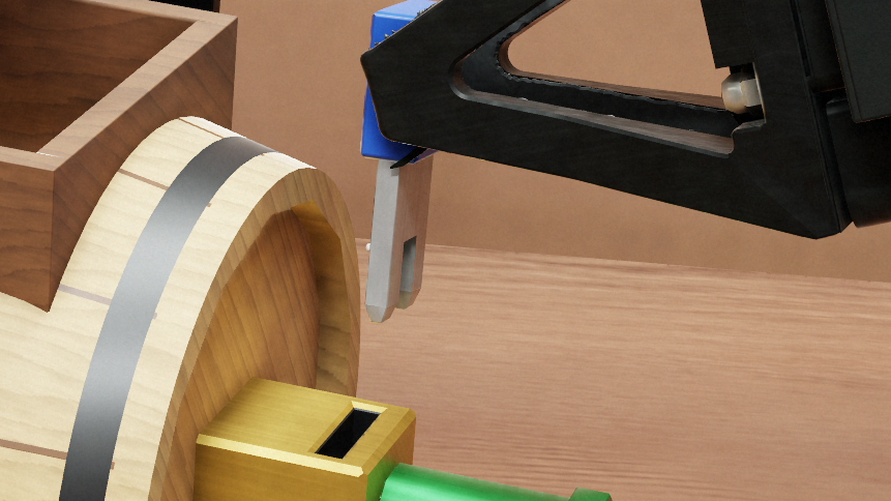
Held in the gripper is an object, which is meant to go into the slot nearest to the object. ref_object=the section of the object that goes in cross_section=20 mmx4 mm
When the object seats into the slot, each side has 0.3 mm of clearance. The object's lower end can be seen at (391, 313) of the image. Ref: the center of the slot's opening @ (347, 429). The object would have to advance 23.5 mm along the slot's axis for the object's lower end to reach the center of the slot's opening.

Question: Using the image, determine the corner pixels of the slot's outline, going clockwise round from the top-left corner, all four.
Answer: (353, 402), (383, 408), (342, 457), (311, 451)

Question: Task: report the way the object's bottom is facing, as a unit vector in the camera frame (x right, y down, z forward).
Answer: [-0.09, 0.98, 0.20]

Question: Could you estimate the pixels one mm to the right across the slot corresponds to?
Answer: 6.0

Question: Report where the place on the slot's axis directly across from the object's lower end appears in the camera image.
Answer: (356, 301)

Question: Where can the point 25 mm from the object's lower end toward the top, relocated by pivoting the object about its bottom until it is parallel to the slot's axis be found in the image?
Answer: (402, 172)

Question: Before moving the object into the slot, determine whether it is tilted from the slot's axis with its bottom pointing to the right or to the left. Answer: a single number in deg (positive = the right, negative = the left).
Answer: -1

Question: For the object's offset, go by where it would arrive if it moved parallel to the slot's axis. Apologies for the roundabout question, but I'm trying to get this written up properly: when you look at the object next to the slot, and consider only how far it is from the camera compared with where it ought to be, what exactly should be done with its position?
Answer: Move it farther from the camera

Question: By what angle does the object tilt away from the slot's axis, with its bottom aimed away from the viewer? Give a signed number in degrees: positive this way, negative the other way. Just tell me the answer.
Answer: -12

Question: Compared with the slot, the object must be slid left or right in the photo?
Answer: Left

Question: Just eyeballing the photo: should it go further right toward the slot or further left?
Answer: It should go further left.
